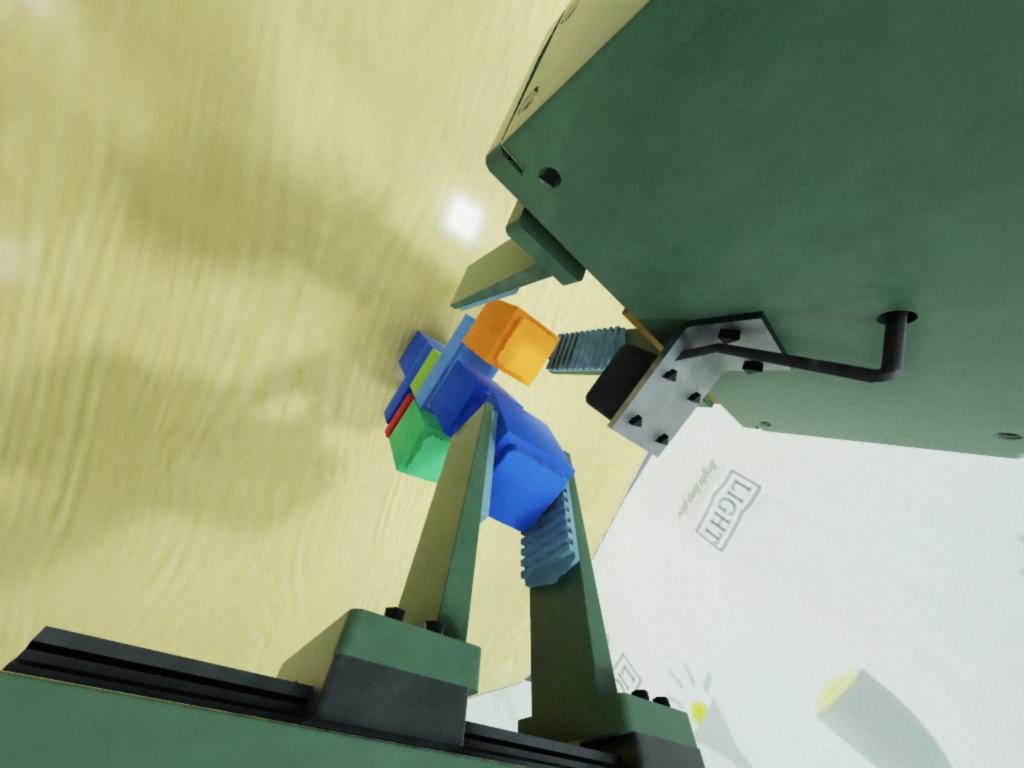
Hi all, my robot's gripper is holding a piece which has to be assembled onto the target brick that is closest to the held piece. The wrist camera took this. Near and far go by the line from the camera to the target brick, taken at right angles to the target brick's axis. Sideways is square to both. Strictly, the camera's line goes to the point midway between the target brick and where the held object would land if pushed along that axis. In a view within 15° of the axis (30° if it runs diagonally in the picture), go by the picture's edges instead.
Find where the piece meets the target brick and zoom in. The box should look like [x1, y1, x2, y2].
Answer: [400, 320, 610, 530]
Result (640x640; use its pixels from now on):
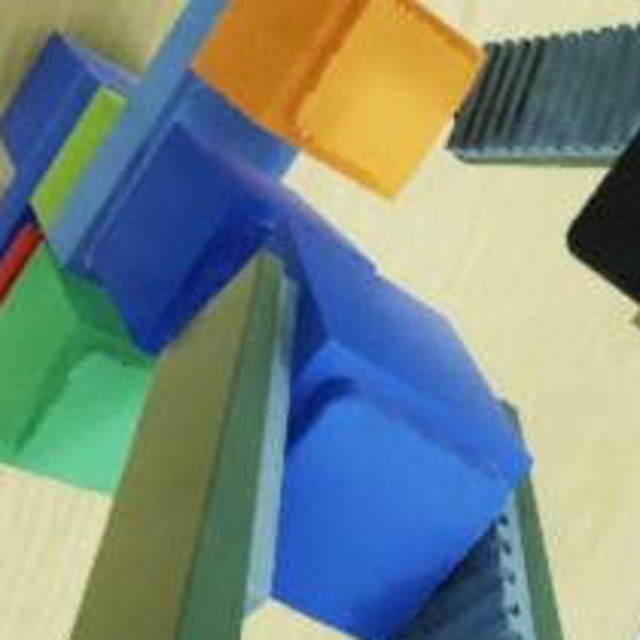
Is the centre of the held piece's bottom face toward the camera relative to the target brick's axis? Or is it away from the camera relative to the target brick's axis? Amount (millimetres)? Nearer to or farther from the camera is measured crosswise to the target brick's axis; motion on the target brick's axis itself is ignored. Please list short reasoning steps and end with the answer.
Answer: Leading end at (307, 348), target brick at (272, 318)
Gap along the axis ≈ 17.4 mm
Pushed straight on, it lands at (266, 298)
Its miss has a component of 19.2 px toward the camera
Scale that way ≈ 4.85 px/mm
Offset = 19.2 / 4.85 = 4.0 mm
Answer: toward, 4.0 mm
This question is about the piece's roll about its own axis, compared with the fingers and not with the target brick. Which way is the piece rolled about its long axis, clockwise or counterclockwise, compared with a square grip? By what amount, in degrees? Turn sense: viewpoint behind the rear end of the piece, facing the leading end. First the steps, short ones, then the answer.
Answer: Across its leading end, its midline runs from (247, 426) to (370, 268)
Square in the fingers, that would run from (246, 426) to (370, 268)
So it's rolled about 0°
Answer: 0°
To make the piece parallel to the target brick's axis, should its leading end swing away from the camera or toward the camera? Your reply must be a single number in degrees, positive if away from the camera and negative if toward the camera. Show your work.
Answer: Leading end at (307, 348)
30 mm back along its center line: (342, 461)
If it were straight, that would be at (399, 460)
The difference has a component of 30.1 px toward the camera
At about 5.66 px/mm, that's 30.1 / 5.66 = 5.3 mm
Its rear end leans asin(5.3 / 30) = 10° that way, so its leading end points away from the camera
Answer: -10
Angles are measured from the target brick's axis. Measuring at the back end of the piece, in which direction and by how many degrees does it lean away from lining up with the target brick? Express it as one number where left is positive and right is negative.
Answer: +11°
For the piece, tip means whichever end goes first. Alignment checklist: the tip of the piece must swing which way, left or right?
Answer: left
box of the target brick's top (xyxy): [164, 219, 373, 409]
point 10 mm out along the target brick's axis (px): (295, 346)
